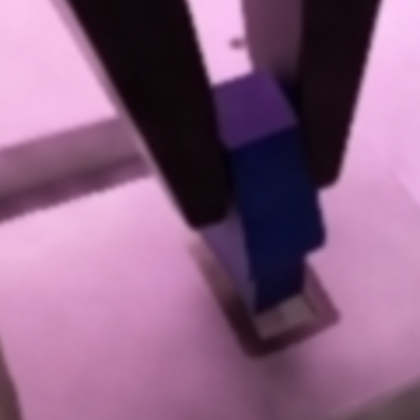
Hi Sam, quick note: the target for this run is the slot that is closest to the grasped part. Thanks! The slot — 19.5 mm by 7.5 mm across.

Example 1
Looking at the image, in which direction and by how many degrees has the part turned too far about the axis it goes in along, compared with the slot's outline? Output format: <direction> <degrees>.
counterclockwise 6
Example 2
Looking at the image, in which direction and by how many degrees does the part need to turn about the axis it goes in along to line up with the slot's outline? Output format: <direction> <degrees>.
clockwise 6
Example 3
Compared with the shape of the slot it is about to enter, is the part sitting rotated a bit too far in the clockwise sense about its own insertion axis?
No
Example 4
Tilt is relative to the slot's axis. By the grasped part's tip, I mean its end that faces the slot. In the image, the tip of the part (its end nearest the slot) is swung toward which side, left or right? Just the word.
left
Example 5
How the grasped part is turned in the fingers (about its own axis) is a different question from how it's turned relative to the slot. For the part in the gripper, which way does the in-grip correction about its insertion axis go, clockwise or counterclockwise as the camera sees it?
clockwise
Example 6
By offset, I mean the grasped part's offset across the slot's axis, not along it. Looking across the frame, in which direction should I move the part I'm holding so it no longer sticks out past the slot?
To the right.
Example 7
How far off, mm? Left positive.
2.0 mm
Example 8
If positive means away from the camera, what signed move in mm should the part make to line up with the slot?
+1.1 mm
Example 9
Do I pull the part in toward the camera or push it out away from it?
Push it out away from the camera, 1.1 mm.
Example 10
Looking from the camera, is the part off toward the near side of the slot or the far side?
Near side
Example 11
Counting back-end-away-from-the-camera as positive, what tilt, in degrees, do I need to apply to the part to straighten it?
7 degrees
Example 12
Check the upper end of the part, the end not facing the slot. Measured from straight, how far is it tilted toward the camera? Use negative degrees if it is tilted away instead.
7°
